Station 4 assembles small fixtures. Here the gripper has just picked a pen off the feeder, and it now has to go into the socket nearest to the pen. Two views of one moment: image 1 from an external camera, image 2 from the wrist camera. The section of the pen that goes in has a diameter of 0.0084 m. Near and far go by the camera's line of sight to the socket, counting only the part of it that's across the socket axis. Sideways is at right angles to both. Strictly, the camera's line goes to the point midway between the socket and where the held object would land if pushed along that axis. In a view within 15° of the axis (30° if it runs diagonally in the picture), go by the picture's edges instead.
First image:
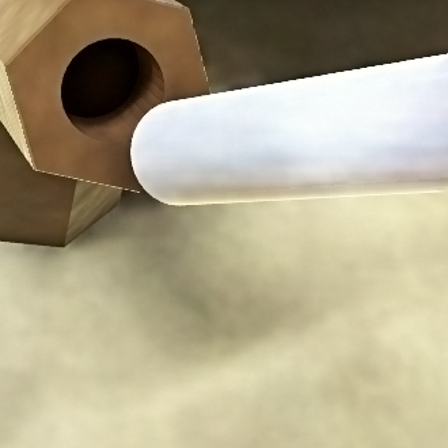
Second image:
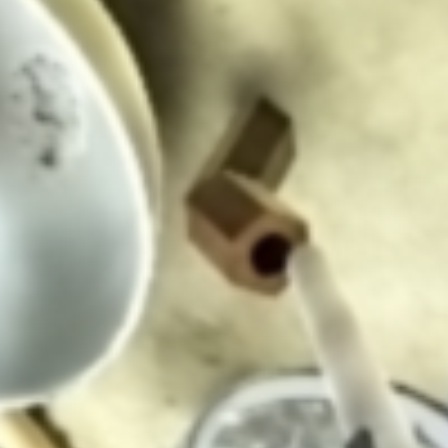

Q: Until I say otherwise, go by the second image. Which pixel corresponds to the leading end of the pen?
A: [308, 264]

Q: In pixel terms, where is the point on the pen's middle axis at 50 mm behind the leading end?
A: [343, 352]

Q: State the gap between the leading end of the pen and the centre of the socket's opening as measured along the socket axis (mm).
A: 13.7 mm

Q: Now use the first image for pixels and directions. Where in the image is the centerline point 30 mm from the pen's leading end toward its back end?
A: [375, 130]

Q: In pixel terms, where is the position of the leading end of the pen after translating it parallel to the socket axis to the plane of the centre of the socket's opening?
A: [139, 119]

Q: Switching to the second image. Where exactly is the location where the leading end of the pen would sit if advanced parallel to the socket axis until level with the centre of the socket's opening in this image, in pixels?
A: [279, 239]

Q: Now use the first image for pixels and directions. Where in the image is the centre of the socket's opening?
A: [113, 90]

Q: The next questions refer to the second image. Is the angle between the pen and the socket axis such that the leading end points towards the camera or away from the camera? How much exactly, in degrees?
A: away, 18°

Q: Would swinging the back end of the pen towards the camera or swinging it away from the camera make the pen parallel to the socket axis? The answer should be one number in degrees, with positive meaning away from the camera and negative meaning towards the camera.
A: 18

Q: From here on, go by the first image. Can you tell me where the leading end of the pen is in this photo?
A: [175, 153]

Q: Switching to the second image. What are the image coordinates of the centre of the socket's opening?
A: [271, 255]
